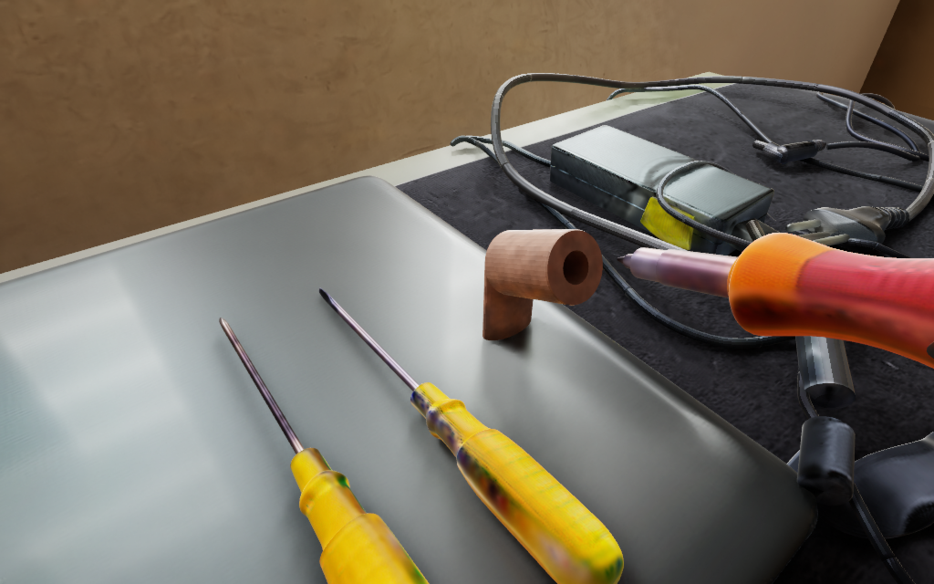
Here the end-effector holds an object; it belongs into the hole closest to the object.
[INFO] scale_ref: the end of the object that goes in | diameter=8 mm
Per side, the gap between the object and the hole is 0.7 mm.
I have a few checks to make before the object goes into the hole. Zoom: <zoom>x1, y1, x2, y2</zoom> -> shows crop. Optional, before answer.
<zoom>450, 150, 730, 430</zoom>
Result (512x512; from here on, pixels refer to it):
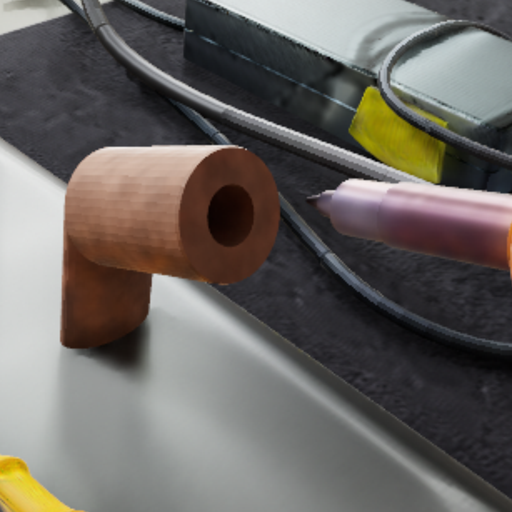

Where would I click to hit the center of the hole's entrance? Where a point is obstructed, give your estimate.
(231,215)

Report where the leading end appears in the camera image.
(308,200)

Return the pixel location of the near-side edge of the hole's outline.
(207,214)

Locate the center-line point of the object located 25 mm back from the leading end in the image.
(463,225)

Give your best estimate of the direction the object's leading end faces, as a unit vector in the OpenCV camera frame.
[-0.43, -0.17, 0.88]

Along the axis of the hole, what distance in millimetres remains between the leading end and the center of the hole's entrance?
16.5 mm

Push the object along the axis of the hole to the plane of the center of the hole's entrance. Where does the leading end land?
(222,195)

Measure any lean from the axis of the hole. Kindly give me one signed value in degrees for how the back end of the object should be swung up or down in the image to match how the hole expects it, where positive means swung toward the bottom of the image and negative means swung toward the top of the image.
-5°

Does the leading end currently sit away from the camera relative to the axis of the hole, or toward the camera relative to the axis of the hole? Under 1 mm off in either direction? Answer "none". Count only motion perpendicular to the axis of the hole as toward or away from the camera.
toward

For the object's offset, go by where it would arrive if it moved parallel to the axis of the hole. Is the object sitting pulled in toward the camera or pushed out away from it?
Pulled in toward the camera, 2.0 mm.

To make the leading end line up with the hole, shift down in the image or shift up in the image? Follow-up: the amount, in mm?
down, 2.9 mm

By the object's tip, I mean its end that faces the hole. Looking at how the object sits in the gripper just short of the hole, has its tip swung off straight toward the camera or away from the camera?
Its tip has swung 6° away from the camera.
